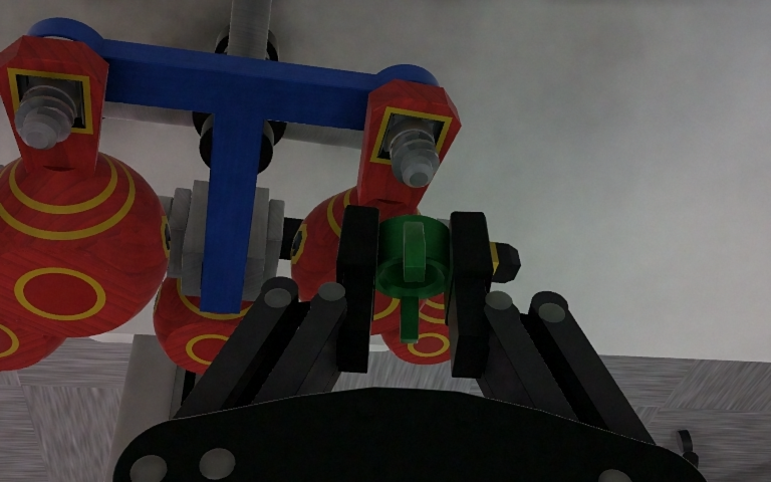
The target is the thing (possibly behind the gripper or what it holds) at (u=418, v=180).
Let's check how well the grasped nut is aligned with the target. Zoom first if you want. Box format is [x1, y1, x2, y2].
[280, 100, 510, 330]
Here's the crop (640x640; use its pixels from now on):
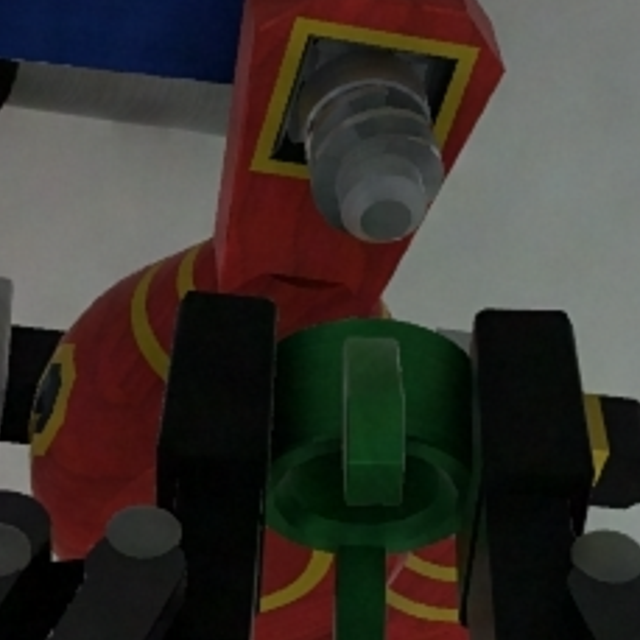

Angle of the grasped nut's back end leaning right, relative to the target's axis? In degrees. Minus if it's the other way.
-6

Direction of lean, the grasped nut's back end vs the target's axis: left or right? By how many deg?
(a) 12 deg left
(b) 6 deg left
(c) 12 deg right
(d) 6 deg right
b

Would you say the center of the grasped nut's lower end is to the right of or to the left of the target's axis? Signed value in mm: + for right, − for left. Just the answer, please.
-3.1

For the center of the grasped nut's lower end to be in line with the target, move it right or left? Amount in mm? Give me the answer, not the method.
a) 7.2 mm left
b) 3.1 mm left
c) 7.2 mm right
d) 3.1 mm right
d

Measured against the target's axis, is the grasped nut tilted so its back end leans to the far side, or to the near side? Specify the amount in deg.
far side, 10 deg

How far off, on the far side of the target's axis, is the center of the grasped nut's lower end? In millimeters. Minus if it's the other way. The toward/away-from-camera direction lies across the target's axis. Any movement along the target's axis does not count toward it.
6.8

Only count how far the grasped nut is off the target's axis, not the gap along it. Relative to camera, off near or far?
Far
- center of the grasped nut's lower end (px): (365,380)
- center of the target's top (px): (384,222)
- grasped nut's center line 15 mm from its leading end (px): (365,543)
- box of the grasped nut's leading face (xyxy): [251, 312, 479, 442]
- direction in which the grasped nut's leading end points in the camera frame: [0.02, -0.82, 0.57]
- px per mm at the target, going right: 12.4
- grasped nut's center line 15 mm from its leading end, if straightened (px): (382,522)
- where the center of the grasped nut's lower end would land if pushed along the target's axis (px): (354,289)
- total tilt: 11 deg
